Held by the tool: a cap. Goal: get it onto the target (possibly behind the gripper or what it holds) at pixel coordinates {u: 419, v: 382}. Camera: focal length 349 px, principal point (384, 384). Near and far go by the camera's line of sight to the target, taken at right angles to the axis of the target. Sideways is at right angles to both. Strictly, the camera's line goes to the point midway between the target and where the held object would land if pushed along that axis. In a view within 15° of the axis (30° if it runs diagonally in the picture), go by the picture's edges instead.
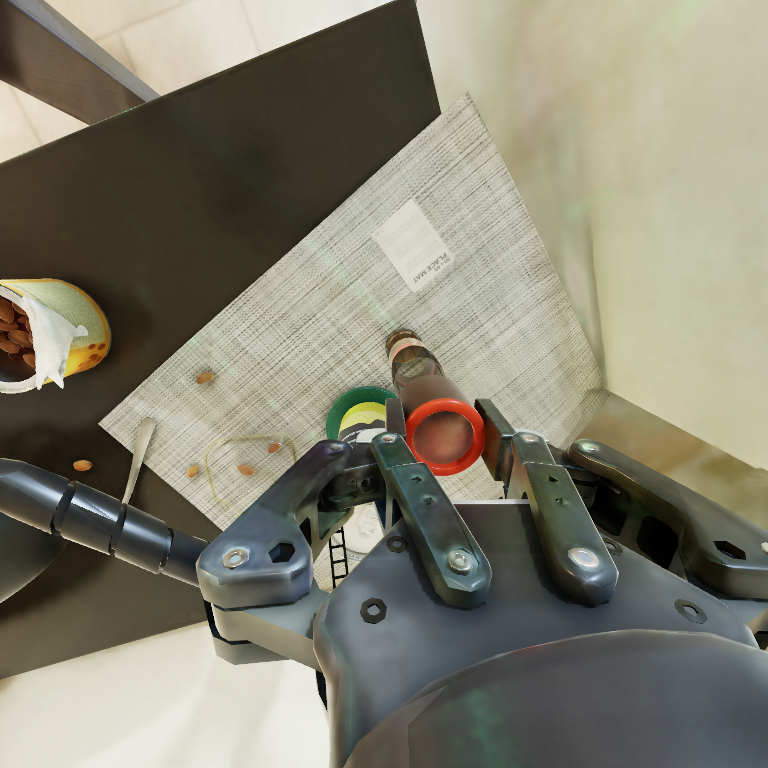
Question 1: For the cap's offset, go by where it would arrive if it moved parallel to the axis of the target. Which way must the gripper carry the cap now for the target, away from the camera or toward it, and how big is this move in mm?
Toward the camera, 4.3 mm.

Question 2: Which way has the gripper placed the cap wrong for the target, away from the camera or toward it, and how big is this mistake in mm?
Away from the camera, 4.3 mm.
